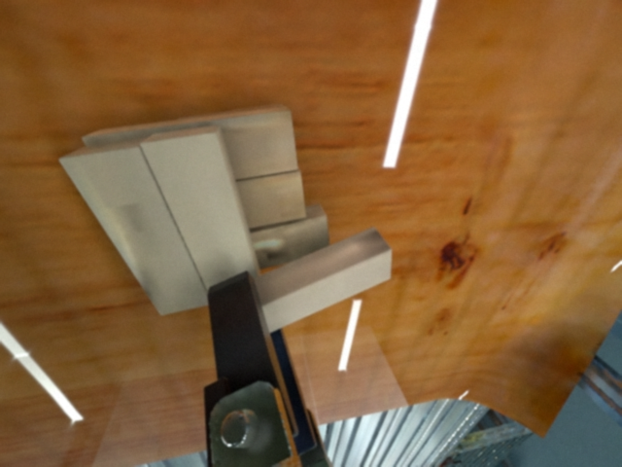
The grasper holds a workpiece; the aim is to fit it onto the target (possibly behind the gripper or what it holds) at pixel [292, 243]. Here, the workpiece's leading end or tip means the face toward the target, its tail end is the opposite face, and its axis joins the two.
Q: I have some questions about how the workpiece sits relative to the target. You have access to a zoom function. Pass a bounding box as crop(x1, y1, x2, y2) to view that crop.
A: crop(150, 160, 400, 410)
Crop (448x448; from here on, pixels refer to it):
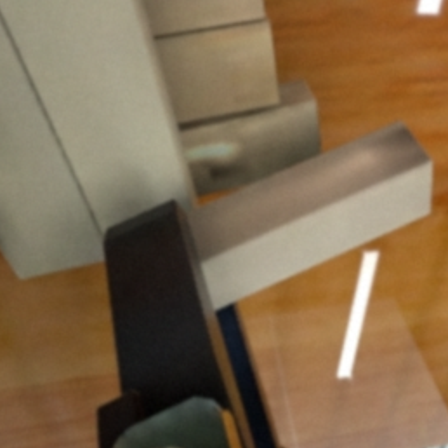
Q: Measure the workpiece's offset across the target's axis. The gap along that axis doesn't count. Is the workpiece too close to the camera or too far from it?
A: Too far
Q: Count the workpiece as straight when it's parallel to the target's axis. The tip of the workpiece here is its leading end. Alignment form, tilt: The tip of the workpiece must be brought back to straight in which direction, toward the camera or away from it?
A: The tip must be brought back 13° away from the camera.
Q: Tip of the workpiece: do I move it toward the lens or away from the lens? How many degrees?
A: Away from the lens, 13°
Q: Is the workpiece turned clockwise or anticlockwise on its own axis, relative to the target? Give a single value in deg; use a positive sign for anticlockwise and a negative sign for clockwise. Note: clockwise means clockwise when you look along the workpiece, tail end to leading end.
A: 9
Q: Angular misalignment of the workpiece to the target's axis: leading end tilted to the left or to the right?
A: left
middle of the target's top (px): (255, 151)
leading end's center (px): (272, 204)
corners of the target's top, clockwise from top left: (176, 131), (317, 99), (325, 168), (198, 199)
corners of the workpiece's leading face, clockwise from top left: (113, 242), (401, 118), (403, 173), (157, 281)
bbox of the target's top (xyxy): [176, 99, 325, 199]
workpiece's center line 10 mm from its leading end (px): (285, 236)
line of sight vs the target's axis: 35°
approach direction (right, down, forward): [-0.21, -0.53, 0.82]
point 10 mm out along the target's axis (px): (261, 171)
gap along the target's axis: 19.3 mm
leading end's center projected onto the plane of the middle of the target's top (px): (261, 161)
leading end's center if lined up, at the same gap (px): (267, 193)
